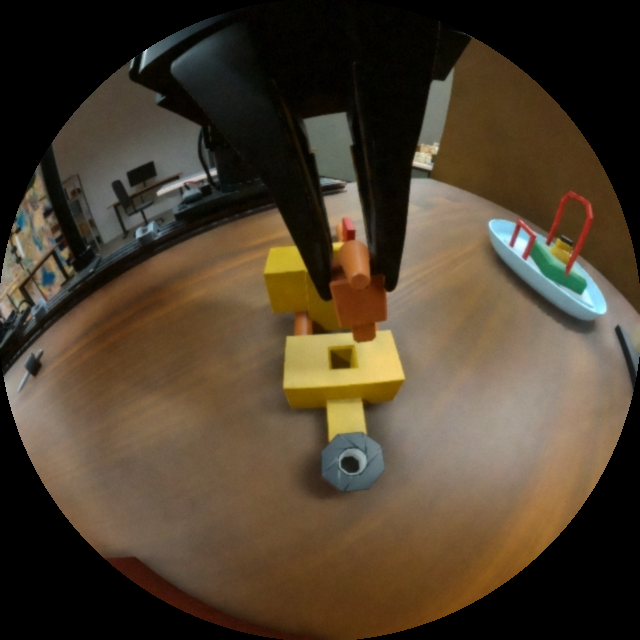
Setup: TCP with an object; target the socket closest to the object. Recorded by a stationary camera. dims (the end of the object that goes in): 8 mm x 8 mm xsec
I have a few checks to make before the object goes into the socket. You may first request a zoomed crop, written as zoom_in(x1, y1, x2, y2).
zoom_in(280, 260, 420, 400)
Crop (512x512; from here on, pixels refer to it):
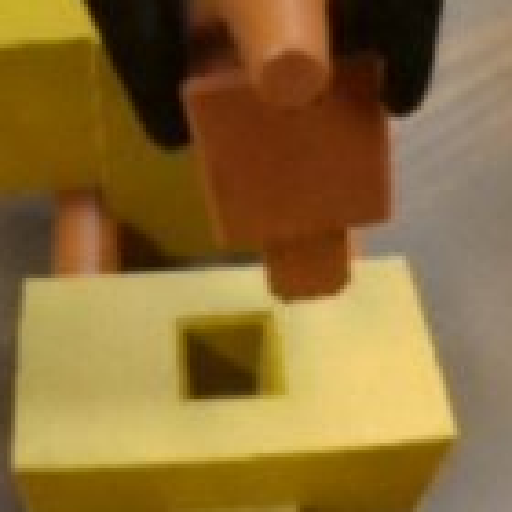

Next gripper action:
Swing the object's back end 11° right, pivoting on its leading end. Twist it 4° counterclockwise, as seen from its back end. Move the object 7 mm left and 6 mm to the near side. Then guide it straight in.

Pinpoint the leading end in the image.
(308, 280)

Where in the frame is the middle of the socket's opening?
(229, 355)

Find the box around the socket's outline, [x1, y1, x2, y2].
[179, 315, 281, 398]

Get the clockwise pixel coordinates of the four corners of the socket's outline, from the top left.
(179, 320), (268, 315), (281, 391), (185, 398)

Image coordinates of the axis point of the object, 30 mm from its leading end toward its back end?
(272, 19)

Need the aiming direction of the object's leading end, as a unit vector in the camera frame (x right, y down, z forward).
[0.22, 0.72, 0.66]

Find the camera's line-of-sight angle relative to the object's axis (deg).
42°

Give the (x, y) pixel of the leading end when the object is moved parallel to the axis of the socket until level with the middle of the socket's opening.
(301, 318)

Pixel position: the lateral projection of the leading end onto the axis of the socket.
(231, 318)
